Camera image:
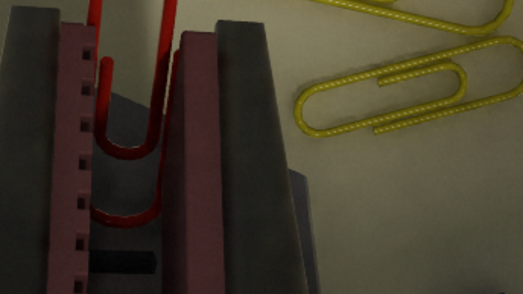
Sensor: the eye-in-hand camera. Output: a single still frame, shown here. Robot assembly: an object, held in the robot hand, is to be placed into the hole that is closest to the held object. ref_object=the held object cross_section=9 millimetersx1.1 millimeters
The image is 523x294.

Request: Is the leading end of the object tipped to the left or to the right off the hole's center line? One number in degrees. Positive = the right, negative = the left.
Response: -1
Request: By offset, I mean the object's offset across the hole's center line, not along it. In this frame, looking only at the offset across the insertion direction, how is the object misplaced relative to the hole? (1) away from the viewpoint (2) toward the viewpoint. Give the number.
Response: 1
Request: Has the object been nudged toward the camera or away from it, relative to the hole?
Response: Away from it
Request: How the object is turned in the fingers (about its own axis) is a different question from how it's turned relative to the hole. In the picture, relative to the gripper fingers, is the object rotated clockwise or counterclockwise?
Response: It's rotated clockwise.
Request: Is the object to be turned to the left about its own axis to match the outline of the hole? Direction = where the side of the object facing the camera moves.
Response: no
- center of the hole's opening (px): (100,261)
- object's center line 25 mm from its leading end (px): (137,35)
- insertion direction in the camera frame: [-0.15, 0.73, 0.67]
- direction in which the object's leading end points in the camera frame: [-0.16, 0.73, 0.67]
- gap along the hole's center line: 0.14 cm
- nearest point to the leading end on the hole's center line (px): (101,252)
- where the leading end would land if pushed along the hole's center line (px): (115,235)
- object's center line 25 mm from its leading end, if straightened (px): (134,34)
